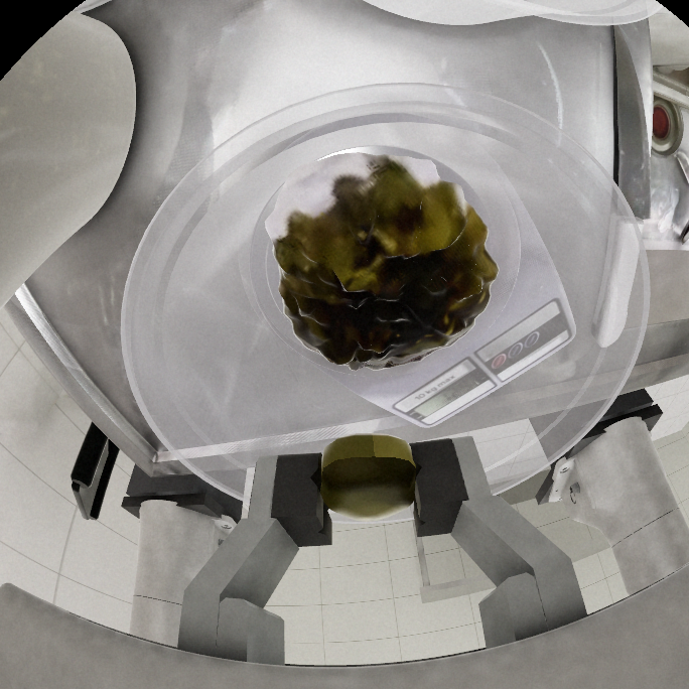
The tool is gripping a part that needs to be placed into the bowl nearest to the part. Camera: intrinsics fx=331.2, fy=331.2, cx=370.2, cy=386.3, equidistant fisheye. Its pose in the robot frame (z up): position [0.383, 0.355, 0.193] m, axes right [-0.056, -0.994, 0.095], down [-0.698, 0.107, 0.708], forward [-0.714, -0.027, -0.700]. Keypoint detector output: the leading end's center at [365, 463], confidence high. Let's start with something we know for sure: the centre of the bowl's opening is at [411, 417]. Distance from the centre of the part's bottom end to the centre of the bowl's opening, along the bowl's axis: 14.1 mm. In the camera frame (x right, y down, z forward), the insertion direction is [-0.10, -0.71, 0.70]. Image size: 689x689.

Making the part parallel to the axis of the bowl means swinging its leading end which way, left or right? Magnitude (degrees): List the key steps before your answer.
Leading end at [365, 463]
10 mm back along its center line: [368, 500]
If it were straight, that would be at [369, 500]
The difference has a component of 1.1 px left
At about 4.42 px/mm, that's 1.1 / 4.42 = 0.2 mm
Its rear end leans asin(0.2 / 10) = 1° that way, so its leading end points right
=> 1 deg left

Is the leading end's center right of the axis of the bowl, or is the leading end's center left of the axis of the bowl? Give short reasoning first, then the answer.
Leading end at [365, 463], bowl at [411, 417]
Gap along the axis ≈ 14.1 mm
Pushed straight in, it lands at [361, 419]
Its miss has a component of 49.6 px left
Scale that way ≈ 3.69 px/mm
Offset = 49.6 / 3.69 = 13.4 mm
=> Left

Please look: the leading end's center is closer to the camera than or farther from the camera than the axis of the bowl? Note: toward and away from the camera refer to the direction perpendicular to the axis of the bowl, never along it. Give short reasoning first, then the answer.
Leading end at [365, 463], bowl at [411, 417]
Gap along the axis ≈ 14.1 mm
Pushed straight in, it lands at [361, 419]
Its miss has a component of 7.0 px closer to the camera
Scale that way ≈ 2.3 px/mm
Offset = 7.0 / 2.3 = 3.0 mm
=> Closer

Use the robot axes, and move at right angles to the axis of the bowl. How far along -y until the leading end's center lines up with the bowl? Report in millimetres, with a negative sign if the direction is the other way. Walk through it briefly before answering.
Move right ≈ 13.4 mm, along [0.08, -1.00, 0.00]
Move farther from the camera ≈ 3.1 mm, along [-1.00, -0.08, 0.00]
y: 13.4 × -1.0 + 3.1 × -0.08 = -13.6 mm
=> 13.6

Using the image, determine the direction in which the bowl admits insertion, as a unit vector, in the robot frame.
[0.00, 0.00, -1.00]

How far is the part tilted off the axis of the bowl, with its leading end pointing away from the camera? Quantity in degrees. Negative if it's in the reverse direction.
1

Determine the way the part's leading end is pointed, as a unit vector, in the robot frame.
[-0.02, -0.03, -1.00]
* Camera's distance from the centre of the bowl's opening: 9.1 cm
